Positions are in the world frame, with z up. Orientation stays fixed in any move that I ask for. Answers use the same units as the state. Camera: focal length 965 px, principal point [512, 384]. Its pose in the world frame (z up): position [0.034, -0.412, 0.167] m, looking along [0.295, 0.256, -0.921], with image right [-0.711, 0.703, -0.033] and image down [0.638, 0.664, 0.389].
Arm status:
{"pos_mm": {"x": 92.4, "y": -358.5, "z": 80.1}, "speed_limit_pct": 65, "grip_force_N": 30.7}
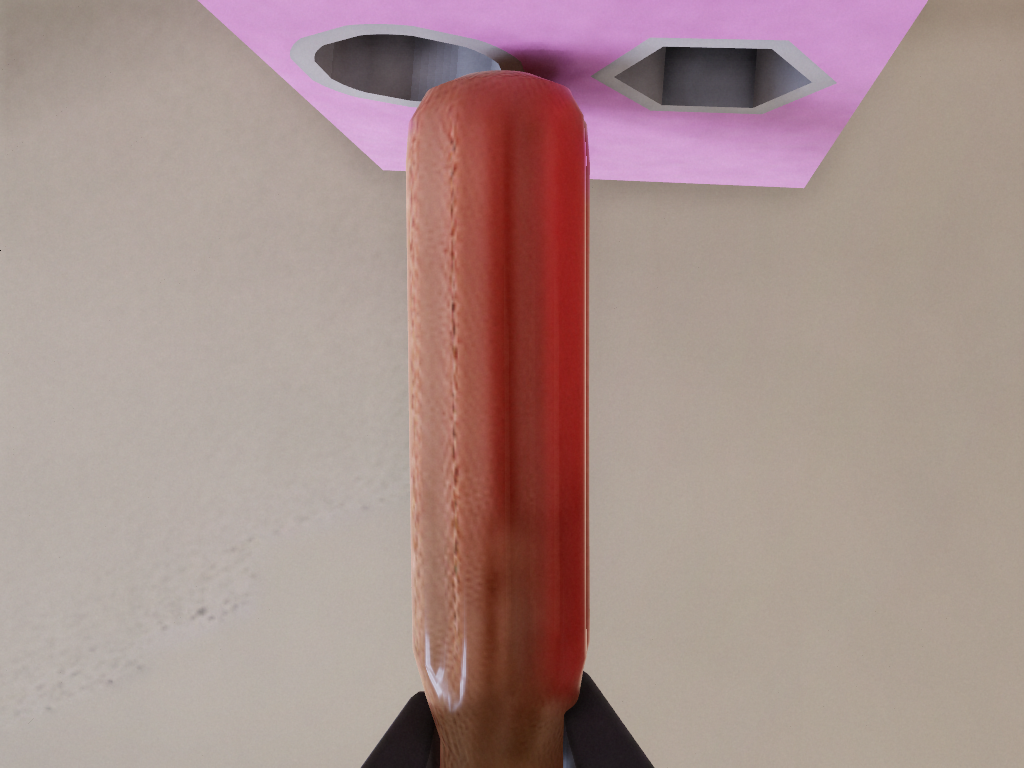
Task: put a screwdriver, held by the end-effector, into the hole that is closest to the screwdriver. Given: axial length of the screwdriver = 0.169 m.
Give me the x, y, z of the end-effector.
{"x": 92.4, "y": -358.5, "z": 80.1}
